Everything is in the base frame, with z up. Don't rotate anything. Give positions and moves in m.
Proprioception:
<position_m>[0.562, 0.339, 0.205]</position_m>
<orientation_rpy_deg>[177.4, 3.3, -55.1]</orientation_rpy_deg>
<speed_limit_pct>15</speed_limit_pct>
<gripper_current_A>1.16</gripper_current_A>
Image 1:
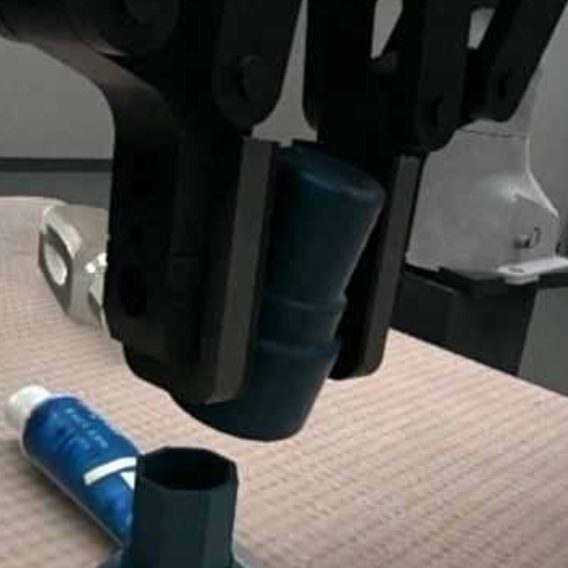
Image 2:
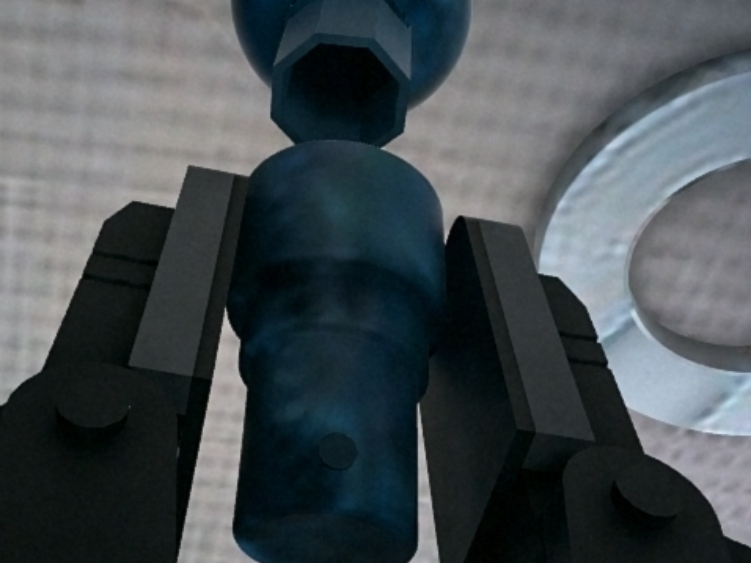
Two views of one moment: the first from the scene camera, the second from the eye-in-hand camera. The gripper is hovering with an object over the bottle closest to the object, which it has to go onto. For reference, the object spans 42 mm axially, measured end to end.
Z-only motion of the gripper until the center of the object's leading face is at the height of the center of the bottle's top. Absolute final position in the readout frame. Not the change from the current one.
[0.562, 0.339, 0.190]
